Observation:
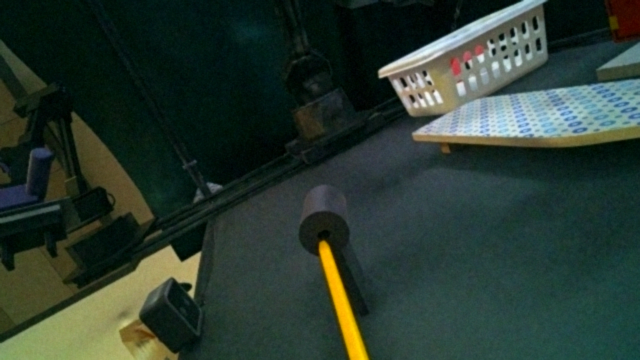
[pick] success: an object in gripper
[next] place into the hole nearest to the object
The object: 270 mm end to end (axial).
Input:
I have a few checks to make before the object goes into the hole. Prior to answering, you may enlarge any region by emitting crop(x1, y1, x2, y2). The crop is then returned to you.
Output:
crop(270, 190, 370, 290)
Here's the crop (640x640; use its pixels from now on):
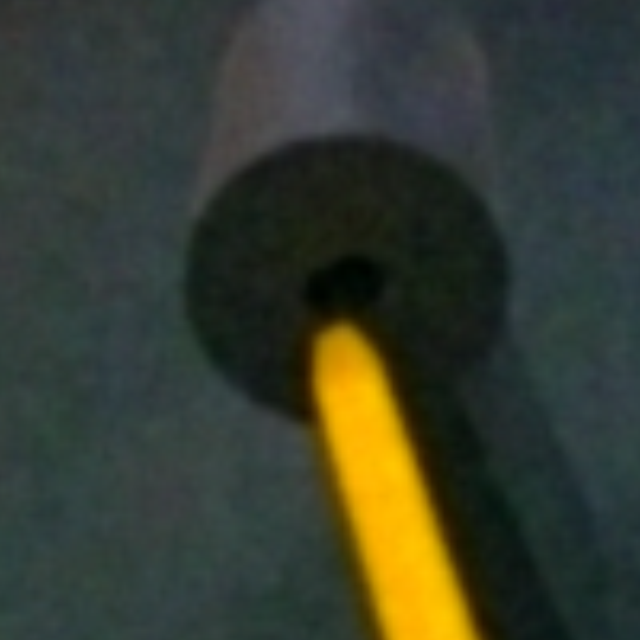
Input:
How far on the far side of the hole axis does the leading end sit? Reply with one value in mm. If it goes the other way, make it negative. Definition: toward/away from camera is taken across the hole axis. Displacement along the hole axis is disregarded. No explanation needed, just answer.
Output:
+4.3
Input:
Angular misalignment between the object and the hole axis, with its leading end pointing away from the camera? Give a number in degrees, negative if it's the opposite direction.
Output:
0
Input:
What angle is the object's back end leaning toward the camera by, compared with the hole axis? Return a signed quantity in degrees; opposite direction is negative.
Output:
0
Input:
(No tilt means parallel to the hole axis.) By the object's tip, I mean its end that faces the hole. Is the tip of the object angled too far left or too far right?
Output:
Too far left
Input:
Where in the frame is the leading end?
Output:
(333, 330)
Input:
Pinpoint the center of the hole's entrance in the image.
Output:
(345, 285)
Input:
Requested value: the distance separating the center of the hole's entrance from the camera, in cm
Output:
22.0 cm
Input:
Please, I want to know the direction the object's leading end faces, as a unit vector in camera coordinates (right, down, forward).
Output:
[-0.14, -0.30, 0.94]
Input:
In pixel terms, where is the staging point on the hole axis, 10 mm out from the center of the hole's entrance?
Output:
(343, 332)
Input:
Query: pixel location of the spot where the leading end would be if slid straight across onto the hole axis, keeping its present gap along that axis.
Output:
(345, 290)
